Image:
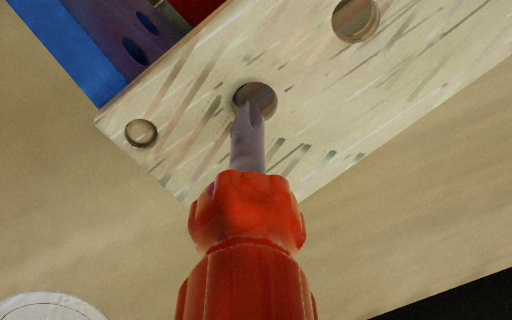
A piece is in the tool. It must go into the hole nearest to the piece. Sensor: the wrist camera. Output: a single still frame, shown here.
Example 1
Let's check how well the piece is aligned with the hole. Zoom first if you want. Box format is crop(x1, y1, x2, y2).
crop(200, 50, 310, 160)
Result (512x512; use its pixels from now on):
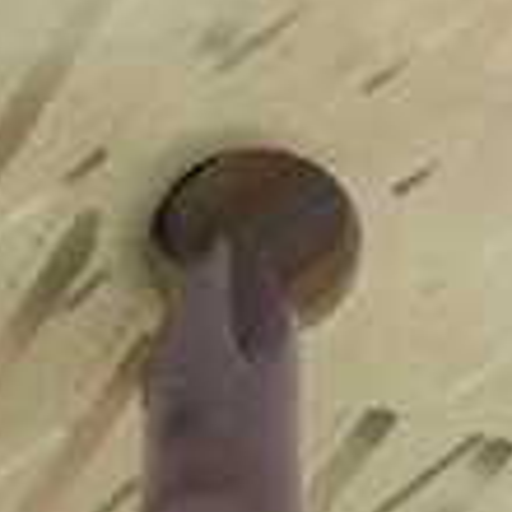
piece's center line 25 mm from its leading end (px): (220,450)
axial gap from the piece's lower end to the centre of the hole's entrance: 5.2 mm
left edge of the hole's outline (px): (150,266)
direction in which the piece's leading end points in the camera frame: [-0.01, -0.52, 0.86]
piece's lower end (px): (222,266)
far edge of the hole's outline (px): (271,343)
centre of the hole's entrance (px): (255,249)

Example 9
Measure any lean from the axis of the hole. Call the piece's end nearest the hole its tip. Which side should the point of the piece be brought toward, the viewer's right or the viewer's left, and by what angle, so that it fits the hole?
The viewer's left, 4°

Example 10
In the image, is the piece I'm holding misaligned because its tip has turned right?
Yes
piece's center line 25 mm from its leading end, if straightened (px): (249,441)
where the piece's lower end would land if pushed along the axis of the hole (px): (217,235)

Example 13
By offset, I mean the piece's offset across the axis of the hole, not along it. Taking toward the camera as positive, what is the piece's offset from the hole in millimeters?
1.5 mm

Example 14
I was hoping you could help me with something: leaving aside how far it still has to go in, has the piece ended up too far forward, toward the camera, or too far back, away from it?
forward
